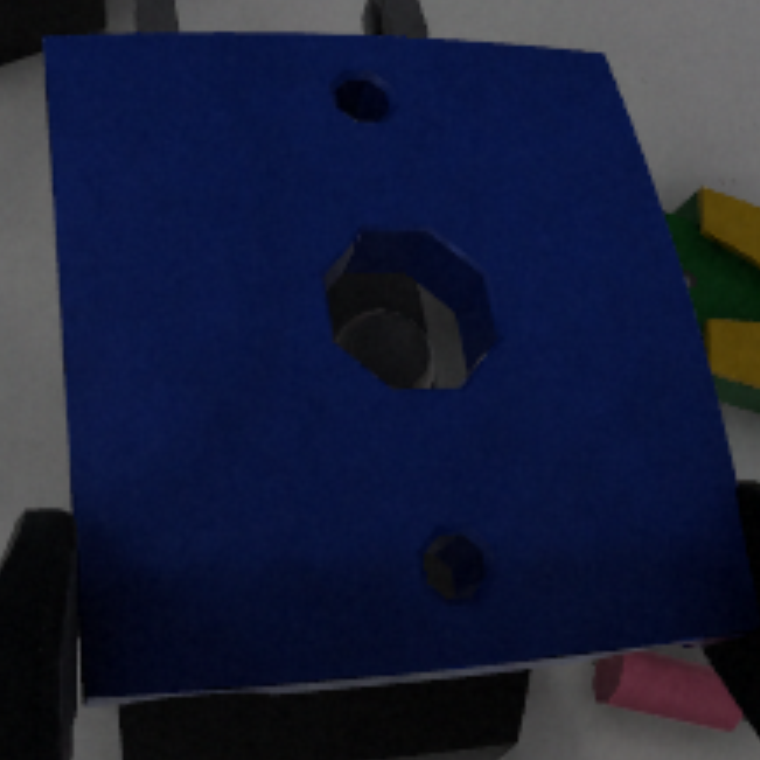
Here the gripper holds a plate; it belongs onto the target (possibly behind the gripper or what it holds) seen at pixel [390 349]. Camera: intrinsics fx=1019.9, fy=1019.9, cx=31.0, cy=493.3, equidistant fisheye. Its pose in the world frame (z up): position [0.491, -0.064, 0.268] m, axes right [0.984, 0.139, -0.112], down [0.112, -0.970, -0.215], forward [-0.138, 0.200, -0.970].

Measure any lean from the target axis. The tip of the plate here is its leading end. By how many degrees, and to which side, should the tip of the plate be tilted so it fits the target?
4° to the right

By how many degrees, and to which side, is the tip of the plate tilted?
4° to the left

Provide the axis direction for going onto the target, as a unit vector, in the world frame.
[0.00, 0.00, -1.00]

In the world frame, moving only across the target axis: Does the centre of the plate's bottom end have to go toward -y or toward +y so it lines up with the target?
+y

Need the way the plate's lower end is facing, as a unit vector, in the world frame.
[-0.07, -0.08, -0.99]

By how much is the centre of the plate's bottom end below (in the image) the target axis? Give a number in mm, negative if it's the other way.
3.6

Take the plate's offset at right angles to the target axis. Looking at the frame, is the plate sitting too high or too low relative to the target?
Too low

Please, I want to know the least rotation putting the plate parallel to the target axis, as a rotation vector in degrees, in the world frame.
[4, -4, 0]

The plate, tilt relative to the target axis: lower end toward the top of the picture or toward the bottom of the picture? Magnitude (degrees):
down, 4 deg

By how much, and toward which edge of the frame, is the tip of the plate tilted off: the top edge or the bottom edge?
4° toward the bottom edge

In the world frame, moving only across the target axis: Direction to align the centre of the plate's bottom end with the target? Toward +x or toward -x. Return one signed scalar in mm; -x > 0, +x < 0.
-3.0

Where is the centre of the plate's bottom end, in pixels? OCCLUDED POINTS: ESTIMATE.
[386, 345]

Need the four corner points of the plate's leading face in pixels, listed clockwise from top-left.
[45, 88], [575, 97], [714, 644], [82, 707]

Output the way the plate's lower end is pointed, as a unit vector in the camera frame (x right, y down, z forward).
[0.03, 0.28, 0.96]

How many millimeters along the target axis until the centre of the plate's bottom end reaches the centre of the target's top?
11.2 mm

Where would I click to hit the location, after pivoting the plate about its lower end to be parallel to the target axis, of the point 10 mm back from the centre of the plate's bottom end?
[402, 318]

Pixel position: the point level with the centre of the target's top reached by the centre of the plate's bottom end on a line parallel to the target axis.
[369, 372]
